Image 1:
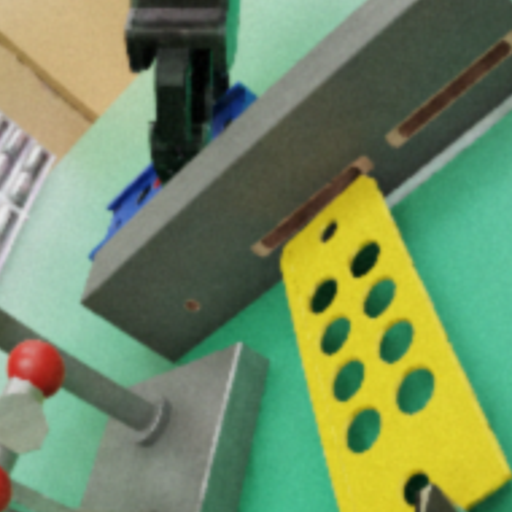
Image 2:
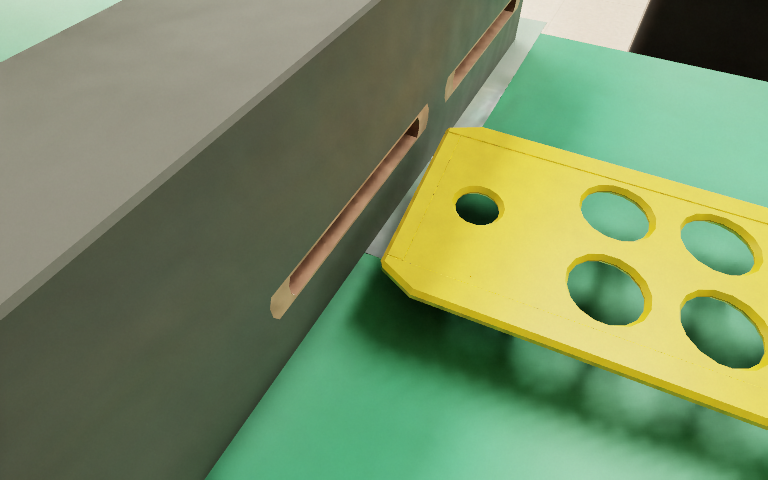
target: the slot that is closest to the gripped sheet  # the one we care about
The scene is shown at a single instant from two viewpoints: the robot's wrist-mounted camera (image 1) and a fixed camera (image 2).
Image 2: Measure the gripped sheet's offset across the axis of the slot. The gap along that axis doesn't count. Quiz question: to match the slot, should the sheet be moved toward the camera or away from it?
Toward it

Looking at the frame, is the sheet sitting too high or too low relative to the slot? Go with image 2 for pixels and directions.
Too high

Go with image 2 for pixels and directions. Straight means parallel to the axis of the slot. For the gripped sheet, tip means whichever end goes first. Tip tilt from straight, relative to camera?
7° toward the camera.

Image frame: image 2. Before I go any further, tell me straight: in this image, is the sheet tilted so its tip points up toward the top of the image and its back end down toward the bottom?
No

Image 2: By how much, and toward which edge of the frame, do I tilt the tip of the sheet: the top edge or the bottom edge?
2° toward the top edge

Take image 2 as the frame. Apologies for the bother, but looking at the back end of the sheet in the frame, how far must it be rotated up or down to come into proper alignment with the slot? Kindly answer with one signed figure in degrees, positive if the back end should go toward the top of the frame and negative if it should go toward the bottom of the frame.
-2°
